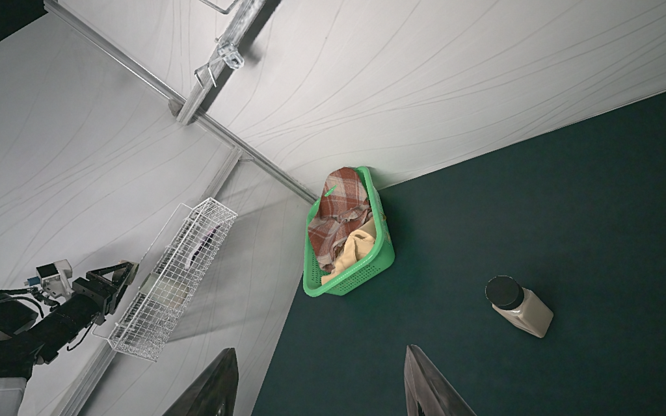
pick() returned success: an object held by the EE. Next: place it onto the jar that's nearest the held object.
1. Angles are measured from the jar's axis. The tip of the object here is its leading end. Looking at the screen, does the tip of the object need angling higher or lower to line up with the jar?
Lower
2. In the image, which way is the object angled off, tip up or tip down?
Tip up
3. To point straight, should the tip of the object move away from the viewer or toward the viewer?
away
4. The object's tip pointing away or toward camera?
toward
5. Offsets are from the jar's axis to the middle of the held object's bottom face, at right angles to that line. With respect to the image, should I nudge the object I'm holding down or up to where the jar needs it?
down
